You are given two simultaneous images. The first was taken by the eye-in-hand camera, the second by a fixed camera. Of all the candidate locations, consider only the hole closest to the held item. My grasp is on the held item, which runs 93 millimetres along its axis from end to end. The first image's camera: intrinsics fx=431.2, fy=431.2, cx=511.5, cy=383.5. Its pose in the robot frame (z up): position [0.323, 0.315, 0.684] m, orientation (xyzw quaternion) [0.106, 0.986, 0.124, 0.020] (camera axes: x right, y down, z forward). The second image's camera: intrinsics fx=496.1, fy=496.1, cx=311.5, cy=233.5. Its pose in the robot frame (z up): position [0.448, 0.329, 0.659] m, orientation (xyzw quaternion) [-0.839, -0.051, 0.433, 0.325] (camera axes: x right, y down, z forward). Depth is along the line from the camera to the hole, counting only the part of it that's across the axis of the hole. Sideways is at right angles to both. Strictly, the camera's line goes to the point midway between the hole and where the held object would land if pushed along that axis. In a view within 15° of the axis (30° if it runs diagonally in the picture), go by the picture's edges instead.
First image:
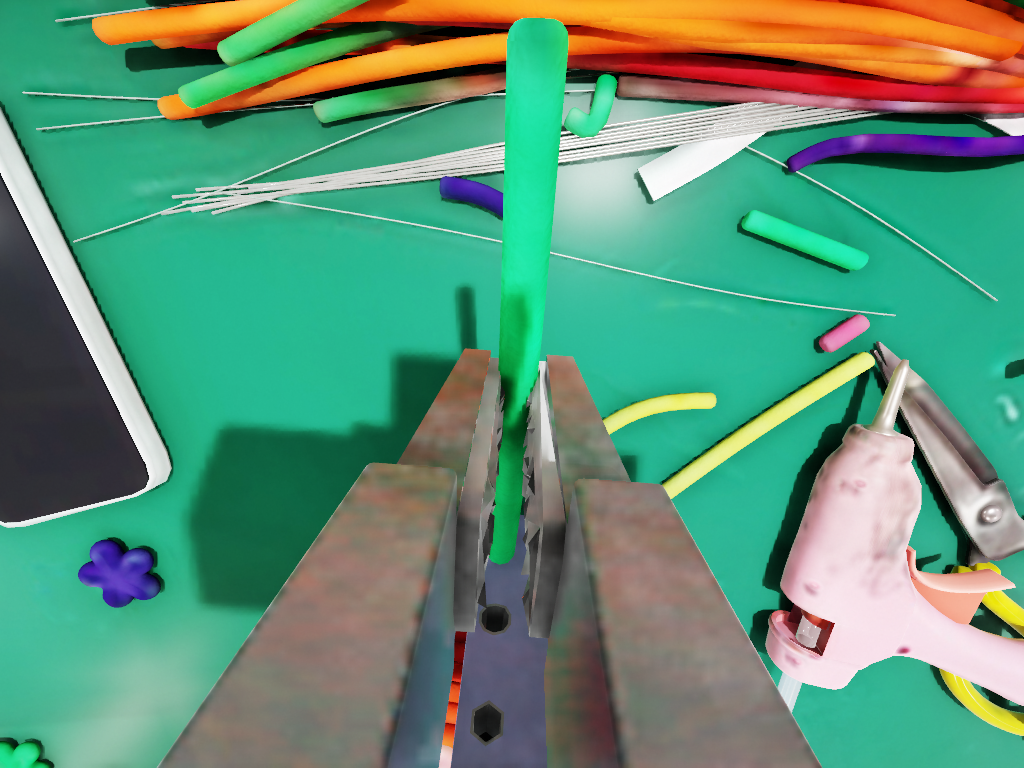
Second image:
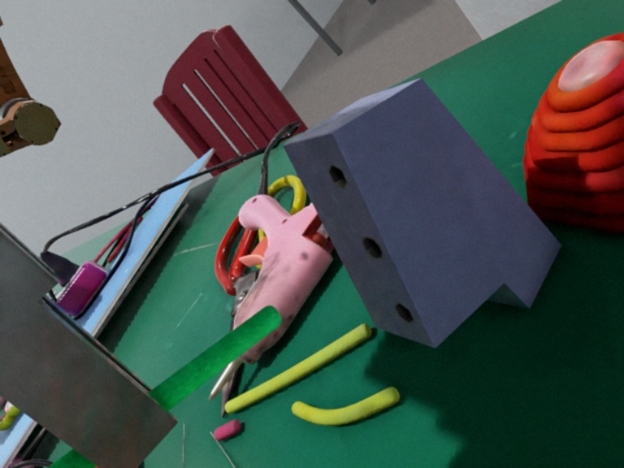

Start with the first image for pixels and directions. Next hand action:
Shift the held item 2.2 mm away from the viewer. Then slide it straight in.
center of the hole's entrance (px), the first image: (495, 618)
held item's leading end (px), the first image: (500, 554)
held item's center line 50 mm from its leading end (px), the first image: (513, 373)
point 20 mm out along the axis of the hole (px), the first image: (498, 579)
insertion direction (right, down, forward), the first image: [-0.07, 0.80, 0.59]
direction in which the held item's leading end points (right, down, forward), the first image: [-0.06, 0.80, 0.59]
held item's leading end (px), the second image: (277, 312)
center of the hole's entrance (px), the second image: (372, 248)
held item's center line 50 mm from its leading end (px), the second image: (101, 446)
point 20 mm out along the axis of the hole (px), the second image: (321, 287)
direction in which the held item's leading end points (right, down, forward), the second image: [0.75, -0.53, 0.41]
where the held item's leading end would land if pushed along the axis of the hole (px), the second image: (369, 241)
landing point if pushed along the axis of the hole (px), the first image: (493, 626)
